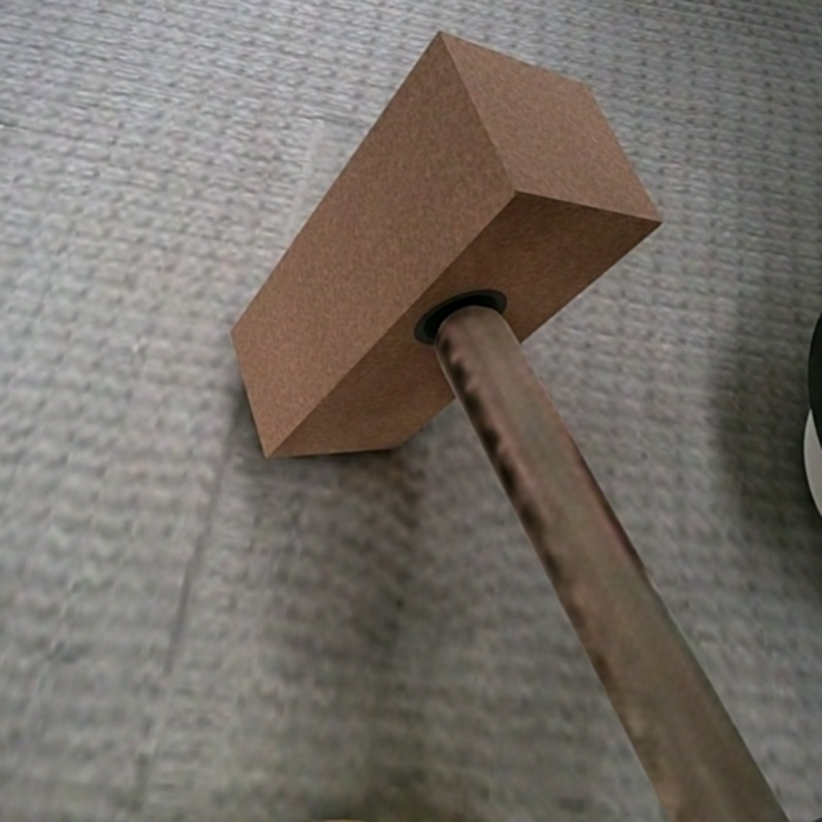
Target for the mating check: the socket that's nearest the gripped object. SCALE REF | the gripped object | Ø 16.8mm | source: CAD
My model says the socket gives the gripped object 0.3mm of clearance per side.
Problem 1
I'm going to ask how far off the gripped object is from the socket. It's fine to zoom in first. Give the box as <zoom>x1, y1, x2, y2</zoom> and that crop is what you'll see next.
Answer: <zoom>280, 190, 730, 640</zoom>
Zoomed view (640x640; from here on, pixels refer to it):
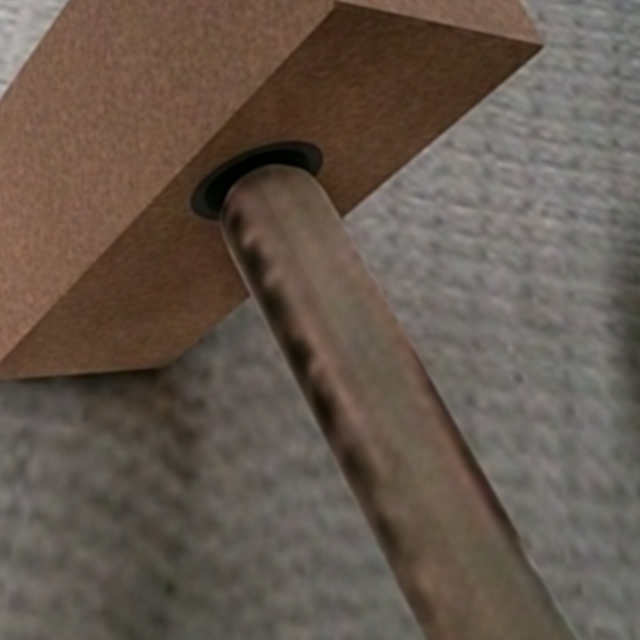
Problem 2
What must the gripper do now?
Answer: Swing the gripped object's tail end 5 degrees to the left and 9 degrees away from the viewer, pivoting on its leading end. Then push it straight in.
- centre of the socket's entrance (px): (257,182)
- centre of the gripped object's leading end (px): (260,190)
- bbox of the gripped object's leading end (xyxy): [219, 158, 301, 220]
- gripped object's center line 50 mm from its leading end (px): (408,467)
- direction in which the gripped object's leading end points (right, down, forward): [-0.35, -0.79, 0.51]
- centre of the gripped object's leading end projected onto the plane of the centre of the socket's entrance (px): (257,183)
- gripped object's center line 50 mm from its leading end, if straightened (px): (385,493)
